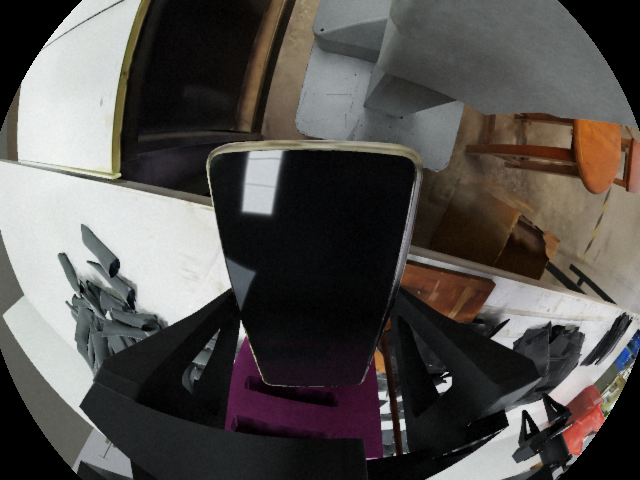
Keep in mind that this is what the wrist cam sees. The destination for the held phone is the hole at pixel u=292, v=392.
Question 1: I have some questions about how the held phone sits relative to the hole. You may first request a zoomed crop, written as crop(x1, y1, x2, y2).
crop(180, 80, 550, 450)
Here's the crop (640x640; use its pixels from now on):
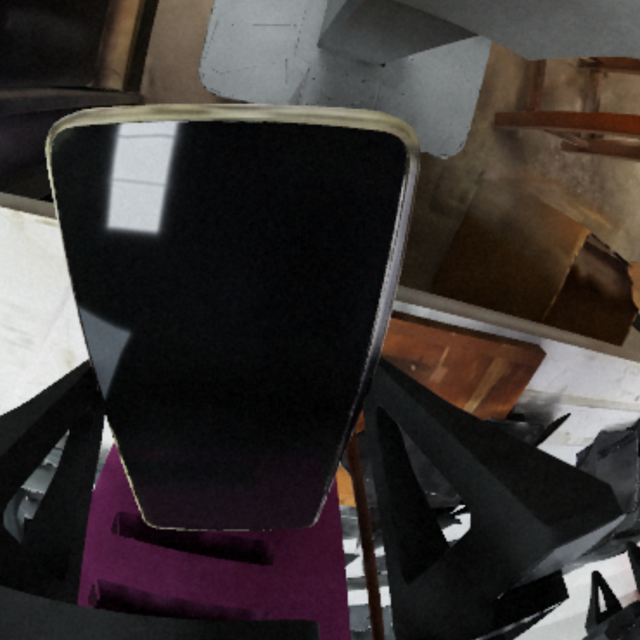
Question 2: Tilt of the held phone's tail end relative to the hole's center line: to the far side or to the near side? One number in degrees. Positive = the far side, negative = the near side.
-8
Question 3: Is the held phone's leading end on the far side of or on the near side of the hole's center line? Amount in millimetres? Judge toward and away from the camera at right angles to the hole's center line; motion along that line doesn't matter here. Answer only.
far side, 8.1 mm
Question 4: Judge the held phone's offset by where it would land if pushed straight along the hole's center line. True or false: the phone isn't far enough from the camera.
False
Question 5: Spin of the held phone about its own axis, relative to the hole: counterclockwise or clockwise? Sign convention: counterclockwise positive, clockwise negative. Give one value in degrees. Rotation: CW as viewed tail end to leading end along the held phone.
6
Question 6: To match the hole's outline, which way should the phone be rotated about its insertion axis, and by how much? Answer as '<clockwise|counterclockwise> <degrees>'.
clockwise 6
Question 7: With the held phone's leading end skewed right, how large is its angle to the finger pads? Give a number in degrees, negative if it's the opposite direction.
0
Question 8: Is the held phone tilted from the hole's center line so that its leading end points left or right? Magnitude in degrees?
right, 10°
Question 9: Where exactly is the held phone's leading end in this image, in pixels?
(231, 520)
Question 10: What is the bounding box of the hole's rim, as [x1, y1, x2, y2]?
[109, 509, 274, 566]
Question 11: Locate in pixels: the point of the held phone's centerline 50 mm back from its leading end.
(231, 463)
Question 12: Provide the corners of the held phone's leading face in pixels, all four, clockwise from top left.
(154, 506), (308, 506), (311, 529), (151, 529)
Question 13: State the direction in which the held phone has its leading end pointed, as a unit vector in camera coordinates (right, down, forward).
[-0.02, 0.86, 0.51]
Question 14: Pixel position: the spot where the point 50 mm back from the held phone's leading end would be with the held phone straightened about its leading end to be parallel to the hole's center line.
(259, 455)
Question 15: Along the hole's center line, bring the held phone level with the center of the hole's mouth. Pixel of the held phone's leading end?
(224, 536)
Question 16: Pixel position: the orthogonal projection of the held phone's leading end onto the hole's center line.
(199, 525)
